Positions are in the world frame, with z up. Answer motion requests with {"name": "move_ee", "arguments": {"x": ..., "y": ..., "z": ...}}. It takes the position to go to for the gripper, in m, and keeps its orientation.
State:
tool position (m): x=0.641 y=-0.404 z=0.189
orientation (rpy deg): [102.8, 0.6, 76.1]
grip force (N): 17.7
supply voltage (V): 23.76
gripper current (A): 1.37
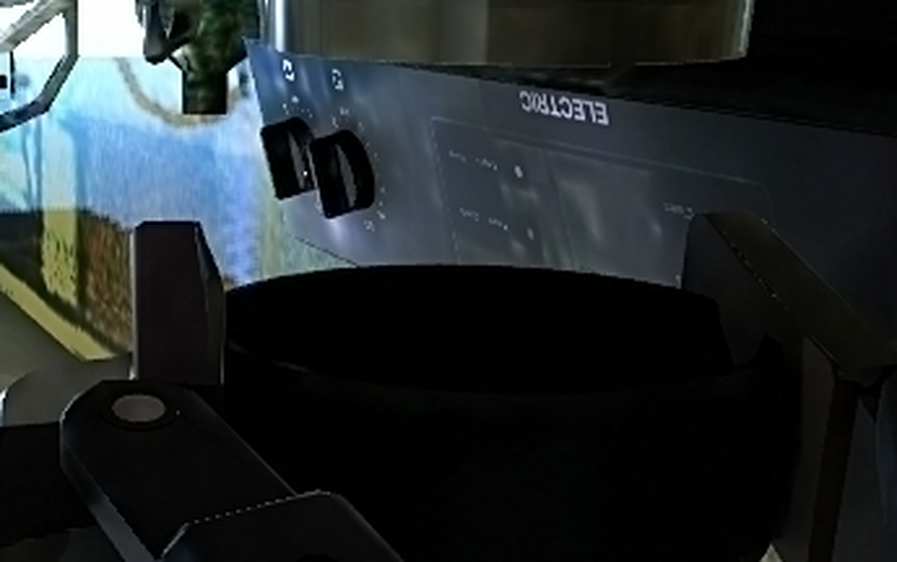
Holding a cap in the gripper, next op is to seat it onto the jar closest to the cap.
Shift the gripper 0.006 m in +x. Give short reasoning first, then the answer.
Now at x=0.641 y=-0.404 z=0.189
Move by x=0.006 y=0.000 z=0.000
x: 0.641 + 0.006 = 0.647
y: -0.404 + 0.000 = -0.404
z: 0.189 + 0.000 = 0.189
So: {"name": "move_ee", "arguments": {"x": 0.647, "y": -0.404, "z": 0.189}}
